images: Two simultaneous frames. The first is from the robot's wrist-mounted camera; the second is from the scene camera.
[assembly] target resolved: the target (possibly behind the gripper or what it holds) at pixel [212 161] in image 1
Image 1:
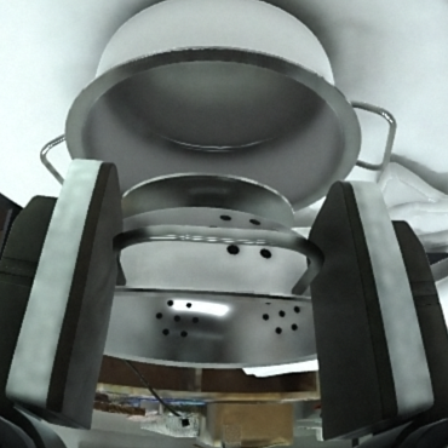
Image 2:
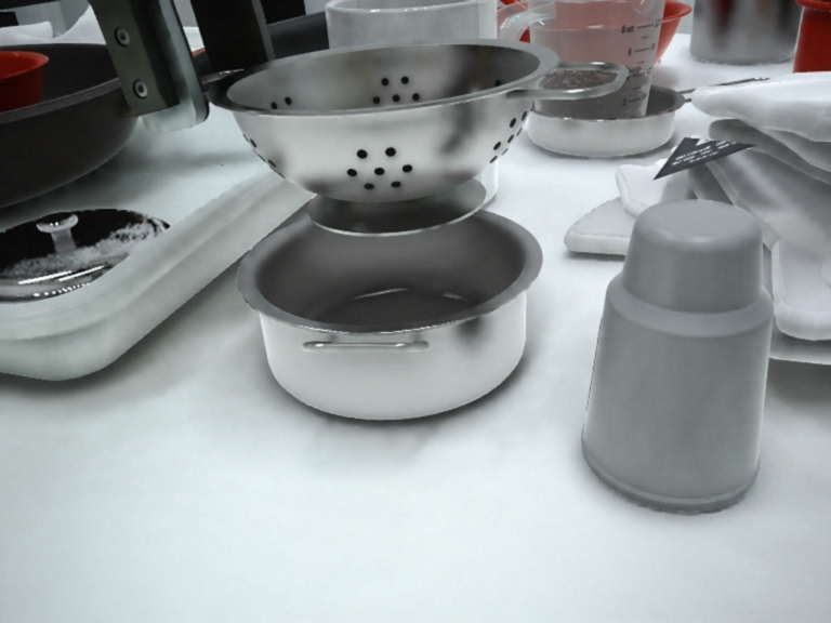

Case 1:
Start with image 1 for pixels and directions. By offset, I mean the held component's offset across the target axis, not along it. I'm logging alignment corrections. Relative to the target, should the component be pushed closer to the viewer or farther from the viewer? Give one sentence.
It should be pushed closer to the viewer.
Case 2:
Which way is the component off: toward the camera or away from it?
Away from the camera, 4.6 mm.
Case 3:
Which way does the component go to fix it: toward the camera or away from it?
Toward the camera, 4.6 mm.
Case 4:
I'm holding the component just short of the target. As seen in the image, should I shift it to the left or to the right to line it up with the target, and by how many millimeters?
To the right, 1.4 mm
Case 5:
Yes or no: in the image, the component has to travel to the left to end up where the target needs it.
No
